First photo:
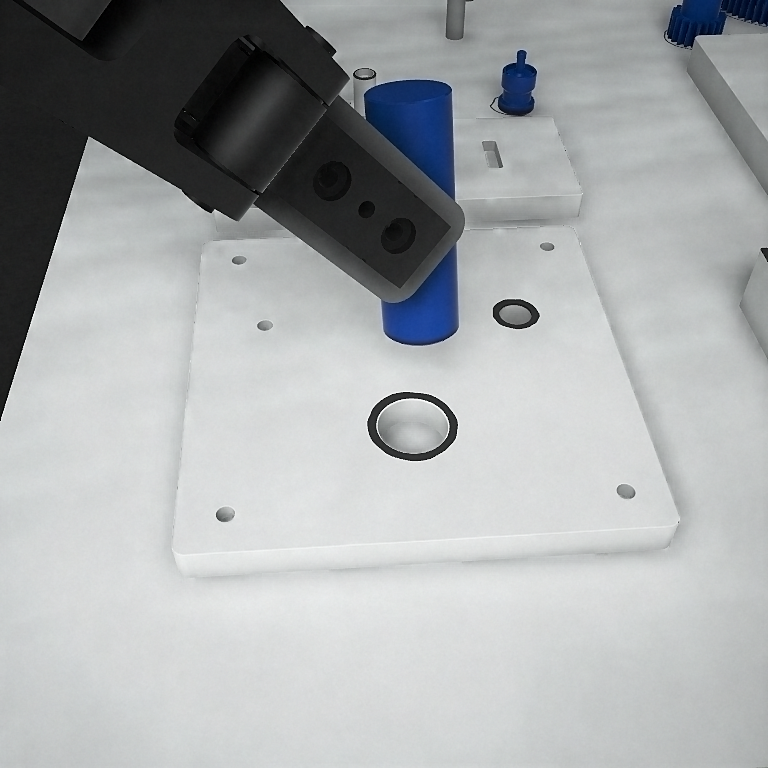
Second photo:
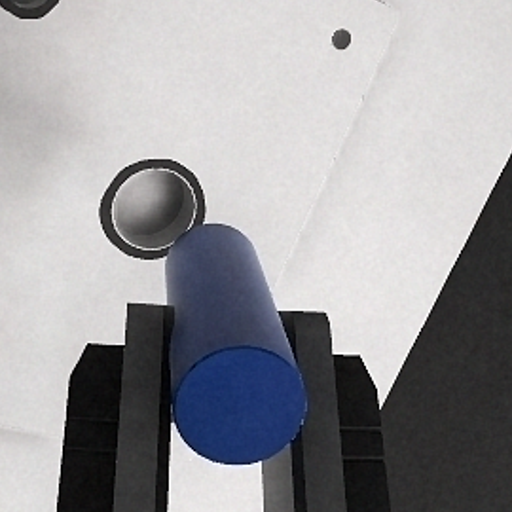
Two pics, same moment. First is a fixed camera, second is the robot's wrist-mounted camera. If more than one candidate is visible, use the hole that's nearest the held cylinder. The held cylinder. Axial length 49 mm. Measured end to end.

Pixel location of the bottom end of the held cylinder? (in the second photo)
(211, 267)
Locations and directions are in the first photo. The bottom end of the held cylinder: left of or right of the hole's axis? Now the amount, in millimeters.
1.0 mm right
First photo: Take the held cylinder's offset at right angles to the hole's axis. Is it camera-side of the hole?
Yes.
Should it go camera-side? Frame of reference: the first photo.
No.
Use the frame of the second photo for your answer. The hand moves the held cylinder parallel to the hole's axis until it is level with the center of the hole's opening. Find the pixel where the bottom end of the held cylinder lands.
(163, 208)
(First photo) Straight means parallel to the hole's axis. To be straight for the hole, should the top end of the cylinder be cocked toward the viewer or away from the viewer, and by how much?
Toward the viewer, 13°
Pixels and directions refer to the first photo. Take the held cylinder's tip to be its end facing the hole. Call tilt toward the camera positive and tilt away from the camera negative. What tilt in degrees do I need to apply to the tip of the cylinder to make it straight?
-13°
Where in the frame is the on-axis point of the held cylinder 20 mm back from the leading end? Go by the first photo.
(416, 239)
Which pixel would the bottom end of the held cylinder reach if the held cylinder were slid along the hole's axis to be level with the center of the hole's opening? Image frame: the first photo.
(416, 430)
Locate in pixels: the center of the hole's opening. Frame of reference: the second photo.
(154, 209)
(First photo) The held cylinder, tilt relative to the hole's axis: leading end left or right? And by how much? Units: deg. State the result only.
5° right
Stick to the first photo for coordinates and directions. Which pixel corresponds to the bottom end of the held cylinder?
(421, 327)
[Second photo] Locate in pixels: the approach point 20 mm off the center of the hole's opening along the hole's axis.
(181, 243)
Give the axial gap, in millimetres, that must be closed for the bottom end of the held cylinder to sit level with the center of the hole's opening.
32.6 mm
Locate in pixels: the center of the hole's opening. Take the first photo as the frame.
(412, 425)
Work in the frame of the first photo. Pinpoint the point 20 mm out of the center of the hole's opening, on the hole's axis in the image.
(414, 365)
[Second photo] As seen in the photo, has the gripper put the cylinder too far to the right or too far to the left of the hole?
It has put it too far to the right.
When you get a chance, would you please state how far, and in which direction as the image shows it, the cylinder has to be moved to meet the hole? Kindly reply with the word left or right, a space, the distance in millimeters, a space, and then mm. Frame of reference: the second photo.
left 1.9 mm
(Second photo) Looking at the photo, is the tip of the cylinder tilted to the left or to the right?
To the right.
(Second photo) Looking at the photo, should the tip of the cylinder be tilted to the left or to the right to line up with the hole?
To the left.
